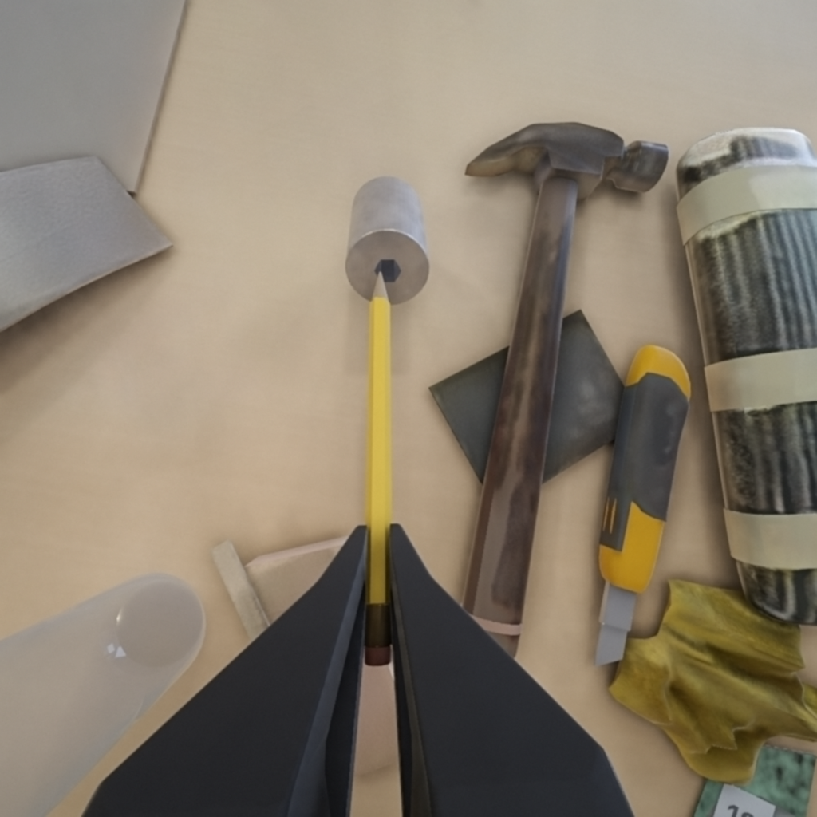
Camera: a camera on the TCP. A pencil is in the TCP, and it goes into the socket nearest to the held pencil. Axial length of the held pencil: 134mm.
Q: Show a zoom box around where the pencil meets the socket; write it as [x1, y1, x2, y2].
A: [300, 170, 470, 340]
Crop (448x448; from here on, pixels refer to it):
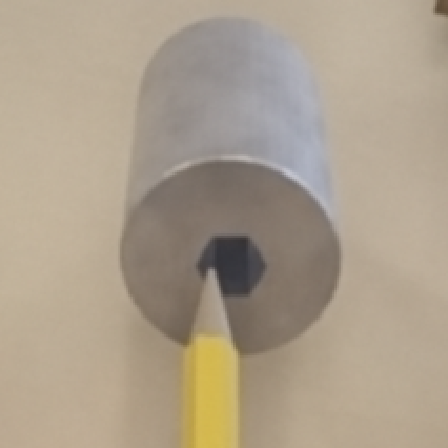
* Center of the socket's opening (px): (231, 266)
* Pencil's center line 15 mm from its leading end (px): (210, 346)
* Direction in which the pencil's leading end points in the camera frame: [-0.03, -0.91, 0.41]
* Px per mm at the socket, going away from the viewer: 5.3
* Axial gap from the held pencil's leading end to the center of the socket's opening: 12 mm
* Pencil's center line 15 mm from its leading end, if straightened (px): (210, 328)
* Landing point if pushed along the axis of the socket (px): (211, 227)
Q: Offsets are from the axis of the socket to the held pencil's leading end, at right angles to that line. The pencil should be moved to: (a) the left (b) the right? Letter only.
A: b
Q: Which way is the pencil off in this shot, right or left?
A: It's off to the left.
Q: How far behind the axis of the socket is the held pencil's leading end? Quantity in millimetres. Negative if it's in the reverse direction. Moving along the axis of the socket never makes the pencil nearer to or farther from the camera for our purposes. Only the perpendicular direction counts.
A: -7
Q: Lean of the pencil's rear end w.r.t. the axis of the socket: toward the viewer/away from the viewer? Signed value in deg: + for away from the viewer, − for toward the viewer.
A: 12.6
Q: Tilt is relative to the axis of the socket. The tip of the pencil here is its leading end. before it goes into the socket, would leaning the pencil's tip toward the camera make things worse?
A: yes
